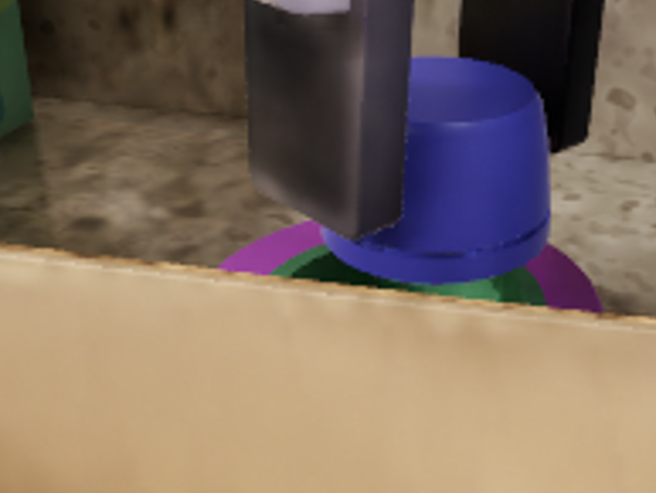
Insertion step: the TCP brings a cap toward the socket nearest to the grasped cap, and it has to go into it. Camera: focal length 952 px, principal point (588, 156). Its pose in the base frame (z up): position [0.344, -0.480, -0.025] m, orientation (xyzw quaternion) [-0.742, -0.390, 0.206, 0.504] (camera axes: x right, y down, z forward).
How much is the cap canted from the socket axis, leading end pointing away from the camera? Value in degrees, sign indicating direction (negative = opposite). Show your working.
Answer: If it were straight, the cap would be seen about 61° from end-on
It's seen about 61° from end-on
Its rear end leans 61 - 61 = 0°
Answer: 0
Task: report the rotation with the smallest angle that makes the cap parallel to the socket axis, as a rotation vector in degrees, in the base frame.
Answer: [0, 0, 0]
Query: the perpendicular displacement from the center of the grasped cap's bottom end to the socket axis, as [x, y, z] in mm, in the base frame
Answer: [-2.5, -4.2, 0.0]
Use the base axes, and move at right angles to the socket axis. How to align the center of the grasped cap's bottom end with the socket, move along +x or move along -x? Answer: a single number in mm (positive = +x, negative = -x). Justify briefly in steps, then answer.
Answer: Move right ≈ -4.9 mm, along [0.49, 0.87, 0.00]
Move farther from the camera ≈ 0.1 mm, along [-0.87, 0.49, 0.00]
x: -4.9 × 0.49 + 0.1 × -0.87 = -2.5 mm
Answer: -2.5
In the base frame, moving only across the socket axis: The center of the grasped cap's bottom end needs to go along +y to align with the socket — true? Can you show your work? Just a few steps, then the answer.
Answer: Move right ≈ -4.9 mm, along [0.49, 0.87, 0.00]
Move farther from the camera ≈ 0.1 mm, along [-0.87, 0.49, 0.00]
y: -4.9 × 0.87 + 0.1 × 0.49 = -4.2 mm
Answer: no
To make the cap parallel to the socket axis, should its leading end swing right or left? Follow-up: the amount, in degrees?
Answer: 0 degrees
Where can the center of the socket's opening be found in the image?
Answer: (401, 300)
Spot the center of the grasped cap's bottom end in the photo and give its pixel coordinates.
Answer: (437, 230)
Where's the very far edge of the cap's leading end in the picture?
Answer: (437, 180)
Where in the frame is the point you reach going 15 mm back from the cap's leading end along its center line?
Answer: (439, 132)
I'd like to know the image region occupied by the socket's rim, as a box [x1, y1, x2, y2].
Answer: [271, 239, 526, 378]
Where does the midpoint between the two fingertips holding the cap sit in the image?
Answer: (431, 163)
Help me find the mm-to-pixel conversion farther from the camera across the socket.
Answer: 3.8
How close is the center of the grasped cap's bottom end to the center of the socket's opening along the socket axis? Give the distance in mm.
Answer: 11.8 mm
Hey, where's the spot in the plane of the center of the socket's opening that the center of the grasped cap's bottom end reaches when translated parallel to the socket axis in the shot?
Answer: (436, 300)
